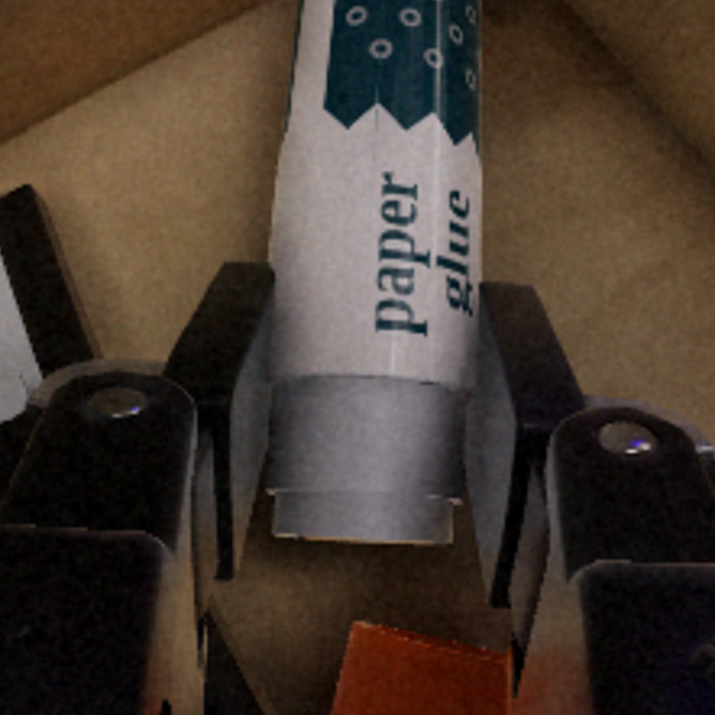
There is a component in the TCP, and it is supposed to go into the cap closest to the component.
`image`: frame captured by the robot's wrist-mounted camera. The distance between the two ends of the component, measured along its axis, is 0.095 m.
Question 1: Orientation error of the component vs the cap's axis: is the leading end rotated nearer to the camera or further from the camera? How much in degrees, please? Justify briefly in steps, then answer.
If it were straight, the component would be seen about 93° from end-on
It's seen about 91° from end-on
Its rear end leans 93 - 91 = 2° nearer to the camera, so its leading end points further from the camera
So: 2° further
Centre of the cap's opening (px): [469, 649]
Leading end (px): [362, 540]
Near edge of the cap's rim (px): [475, 656]
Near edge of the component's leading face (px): [356, 538]
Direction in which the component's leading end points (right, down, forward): [-0.02, 0.90, -0.44]
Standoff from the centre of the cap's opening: 9.7 mm
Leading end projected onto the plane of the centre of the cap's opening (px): [341, 618]
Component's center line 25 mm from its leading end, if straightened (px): [416, 344]
